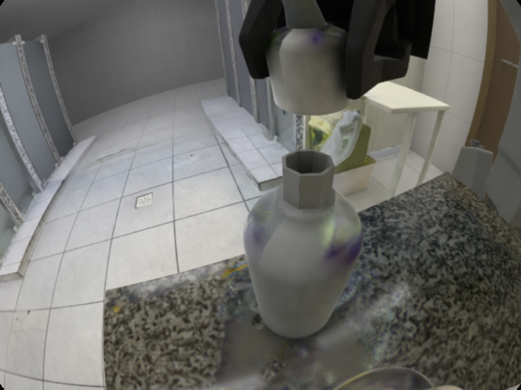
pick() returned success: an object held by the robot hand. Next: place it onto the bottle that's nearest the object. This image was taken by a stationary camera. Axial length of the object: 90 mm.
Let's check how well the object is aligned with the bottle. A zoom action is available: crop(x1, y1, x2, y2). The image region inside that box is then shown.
crop(180, 0, 470, 290)
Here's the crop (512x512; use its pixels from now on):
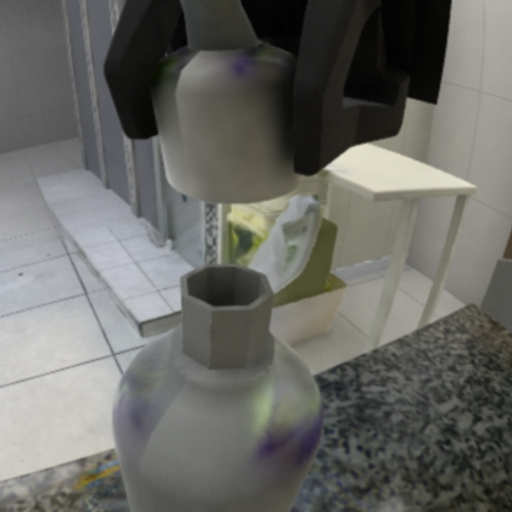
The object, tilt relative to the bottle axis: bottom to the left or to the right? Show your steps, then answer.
Bottom at (234, 167)
20 mm back along its center line: (226, 60)
If it were straight, that would be at (232, 58)
The difference has a component of 6.6 px to the left
At about 6.23 px/mm, that's 6.6 / 6.23 = 1.1 mm
Its top leans asin(1.1 / 20) = 3° that way, so its bottom points to the right
=> Right
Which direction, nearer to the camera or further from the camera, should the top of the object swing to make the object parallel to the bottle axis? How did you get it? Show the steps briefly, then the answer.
If it were straight, the object would be seen about 76° from end-on
It's seen about 62° from end-on
Its top leans 76 - 62 = 14° nearer to the camera, so its bottom points further from the camera
=> Further
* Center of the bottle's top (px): (226, 284)
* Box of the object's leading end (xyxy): [165, 140, 304, 204]
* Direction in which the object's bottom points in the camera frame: [0.18, 0.60, 0.78]
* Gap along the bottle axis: 24.2 mm
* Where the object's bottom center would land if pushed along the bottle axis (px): (231, 281)
